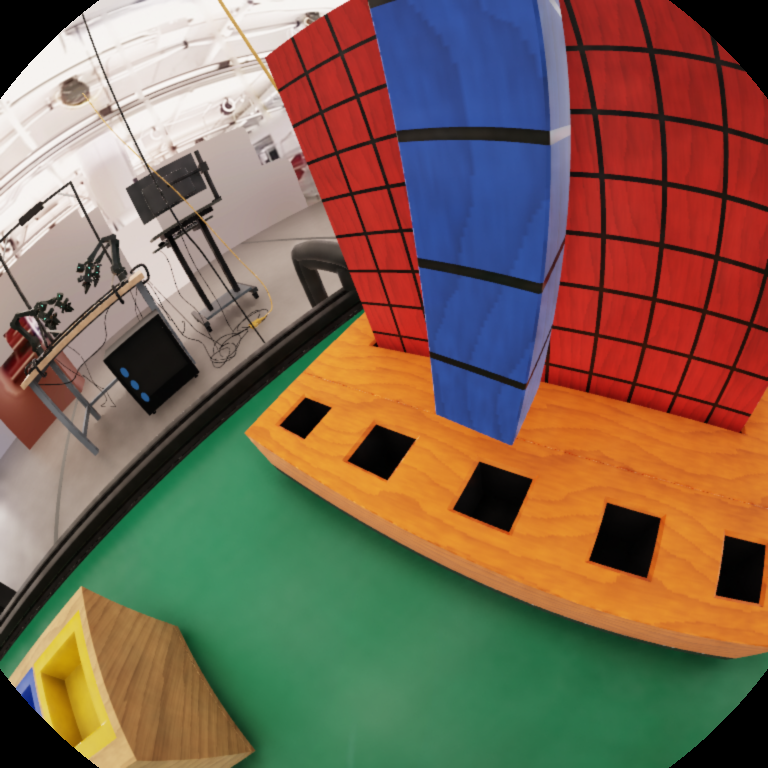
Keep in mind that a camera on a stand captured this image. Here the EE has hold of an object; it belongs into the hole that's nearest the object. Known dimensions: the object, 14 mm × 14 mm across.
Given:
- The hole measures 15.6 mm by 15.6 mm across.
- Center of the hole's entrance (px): (493, 493)
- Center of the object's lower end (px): (489, 400)
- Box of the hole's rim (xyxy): [449, 457, 535, 533]
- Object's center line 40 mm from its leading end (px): (493, 145)
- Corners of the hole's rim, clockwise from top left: (478, 457), (535, 476), (510, 533), (449, 508)
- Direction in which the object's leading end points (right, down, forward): [0.18, 0.66, 0.73]
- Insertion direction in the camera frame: [0.29, 0.71, 0.64]

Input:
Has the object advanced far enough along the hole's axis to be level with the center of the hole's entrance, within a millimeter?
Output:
No
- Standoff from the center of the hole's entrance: 33 mm
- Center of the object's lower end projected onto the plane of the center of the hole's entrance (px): (495, 489)
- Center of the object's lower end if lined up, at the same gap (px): (487, 404)

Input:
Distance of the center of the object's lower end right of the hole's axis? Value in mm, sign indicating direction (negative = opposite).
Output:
0

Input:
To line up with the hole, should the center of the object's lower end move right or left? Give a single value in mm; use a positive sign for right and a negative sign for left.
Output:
0

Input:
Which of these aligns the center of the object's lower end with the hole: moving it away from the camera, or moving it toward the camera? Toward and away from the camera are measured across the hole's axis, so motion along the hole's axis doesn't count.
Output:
Toward

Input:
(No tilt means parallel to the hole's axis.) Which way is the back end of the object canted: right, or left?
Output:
It's canted right.

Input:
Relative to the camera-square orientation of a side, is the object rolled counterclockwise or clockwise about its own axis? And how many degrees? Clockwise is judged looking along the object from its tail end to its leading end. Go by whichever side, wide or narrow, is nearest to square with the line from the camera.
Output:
Clockwise, 19°
